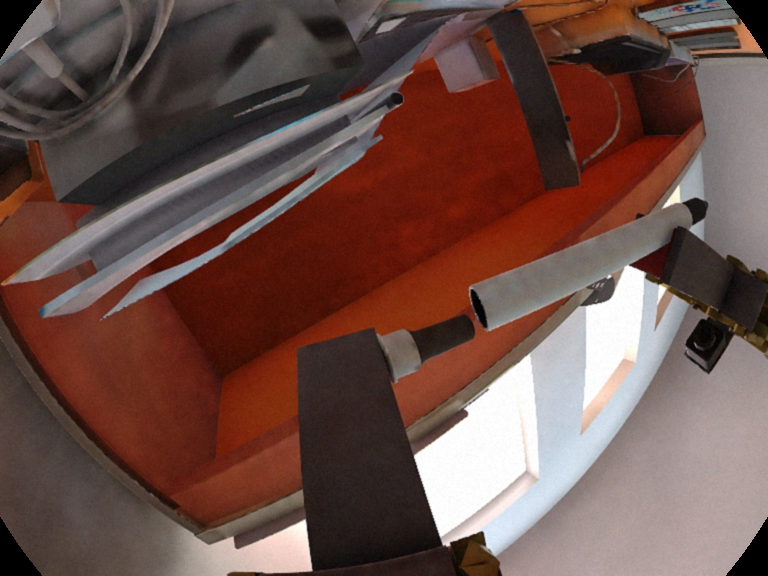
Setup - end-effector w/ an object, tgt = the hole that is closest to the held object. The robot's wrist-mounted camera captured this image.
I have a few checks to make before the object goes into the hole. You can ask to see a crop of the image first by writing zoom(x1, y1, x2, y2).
zoom(340, 240, 520, 420)
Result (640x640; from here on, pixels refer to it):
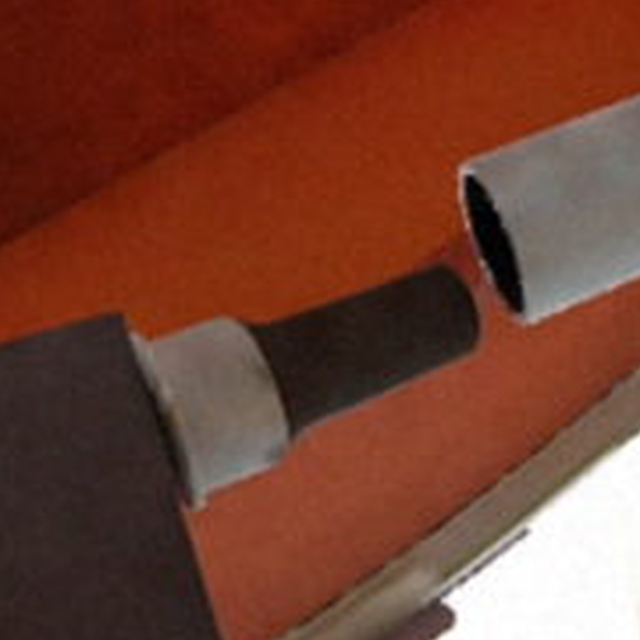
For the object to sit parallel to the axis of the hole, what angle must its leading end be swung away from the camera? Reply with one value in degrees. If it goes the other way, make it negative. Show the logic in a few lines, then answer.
If it were straight, the object would be seen about 80° from end-on
It's seen about 67° from end-on
Its tail end leans 80 - 67 = 13° towards the camera, so its leading end points away from the camera
Answer: -13
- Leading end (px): (458, 306)
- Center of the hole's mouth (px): (492, 244)
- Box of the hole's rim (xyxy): [461, 173, 524, 313]
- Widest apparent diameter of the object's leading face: 96 px
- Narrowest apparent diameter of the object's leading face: 38 px
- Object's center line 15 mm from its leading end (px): (300, 370)
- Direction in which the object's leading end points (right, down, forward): [0.93, -0.31, 0.19]
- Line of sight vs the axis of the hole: 78 degrees
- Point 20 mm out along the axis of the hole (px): (276, 329)
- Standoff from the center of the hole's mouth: 4.8 mm
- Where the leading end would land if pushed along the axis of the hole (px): (509, 285)
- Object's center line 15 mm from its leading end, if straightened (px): (294, 370)
